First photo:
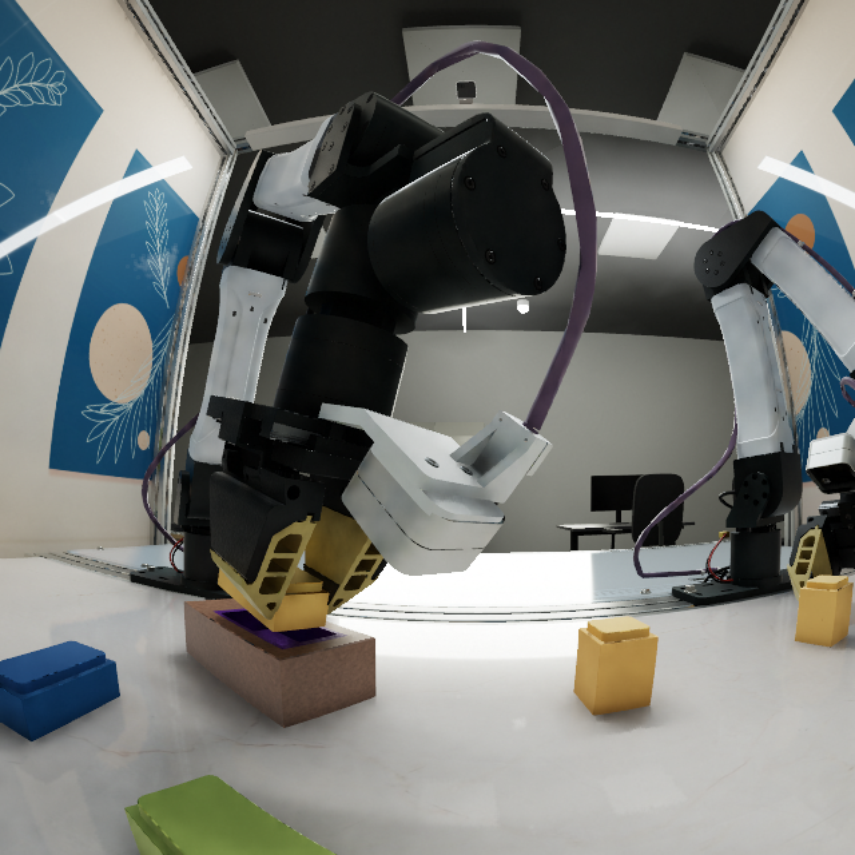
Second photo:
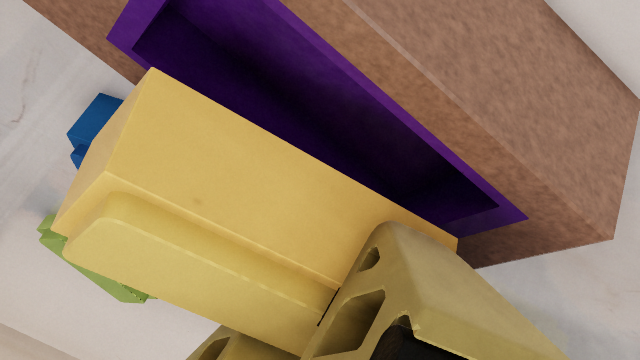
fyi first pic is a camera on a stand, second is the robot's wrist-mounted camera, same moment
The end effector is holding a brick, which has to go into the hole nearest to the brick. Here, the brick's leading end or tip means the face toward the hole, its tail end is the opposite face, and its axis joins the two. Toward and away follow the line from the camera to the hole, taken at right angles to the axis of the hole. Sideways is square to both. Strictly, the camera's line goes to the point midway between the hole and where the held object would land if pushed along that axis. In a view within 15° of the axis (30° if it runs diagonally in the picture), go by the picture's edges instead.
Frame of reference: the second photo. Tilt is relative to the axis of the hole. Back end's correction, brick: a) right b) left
b
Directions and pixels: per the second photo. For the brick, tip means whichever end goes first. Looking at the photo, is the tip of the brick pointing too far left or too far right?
It's pointing too far left.
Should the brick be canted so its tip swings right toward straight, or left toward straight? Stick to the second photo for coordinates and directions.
Right
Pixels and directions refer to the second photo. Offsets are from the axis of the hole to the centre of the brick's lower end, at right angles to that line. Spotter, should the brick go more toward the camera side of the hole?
Yes
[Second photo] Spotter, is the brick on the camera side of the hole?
No
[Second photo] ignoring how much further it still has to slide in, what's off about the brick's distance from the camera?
it's too far
